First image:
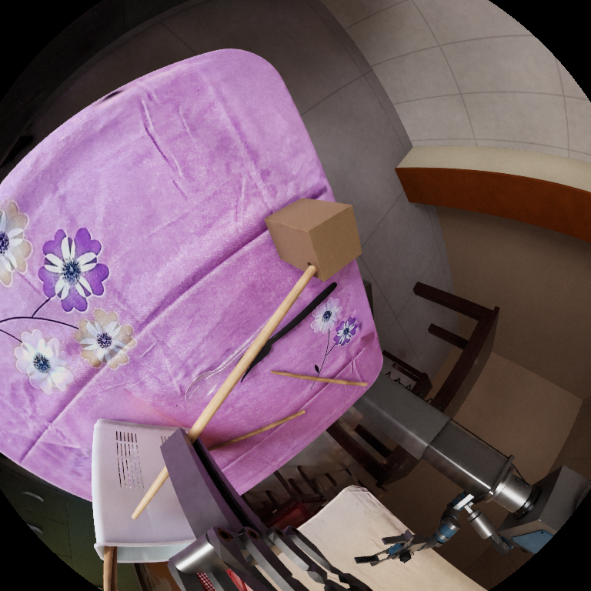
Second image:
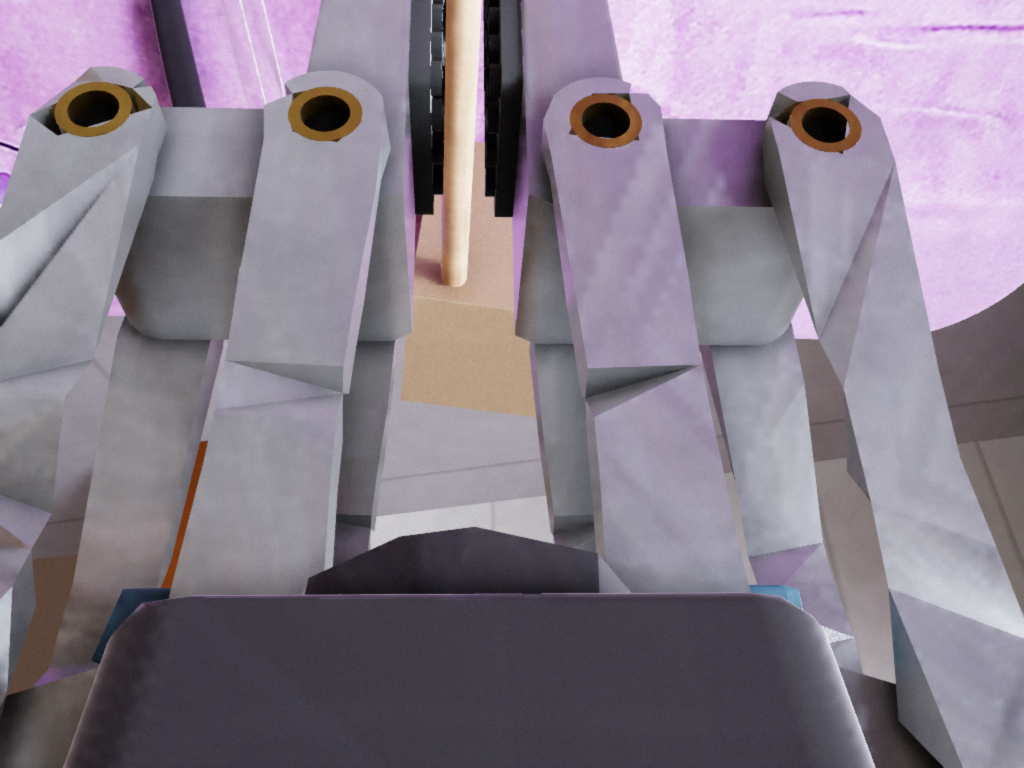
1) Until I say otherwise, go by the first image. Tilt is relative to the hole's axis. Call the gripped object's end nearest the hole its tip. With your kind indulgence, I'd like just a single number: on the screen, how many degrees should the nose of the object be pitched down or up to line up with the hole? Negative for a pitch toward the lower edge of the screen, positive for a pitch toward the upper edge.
-14°
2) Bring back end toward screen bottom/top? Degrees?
Toward screen top, 14°
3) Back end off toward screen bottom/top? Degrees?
Toward screen bottom, 14°
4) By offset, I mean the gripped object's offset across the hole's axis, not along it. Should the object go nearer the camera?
No
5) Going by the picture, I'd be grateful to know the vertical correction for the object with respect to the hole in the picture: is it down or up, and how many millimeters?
Up, 2.8 mm
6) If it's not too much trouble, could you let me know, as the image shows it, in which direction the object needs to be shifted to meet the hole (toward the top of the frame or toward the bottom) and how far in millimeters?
Toward the top of the frame, 2.8 mm
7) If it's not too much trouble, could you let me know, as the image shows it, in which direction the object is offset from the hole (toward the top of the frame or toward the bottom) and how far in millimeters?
Toward the bottom of the frame, 2.8 mm
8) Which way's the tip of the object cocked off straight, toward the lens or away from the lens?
Away
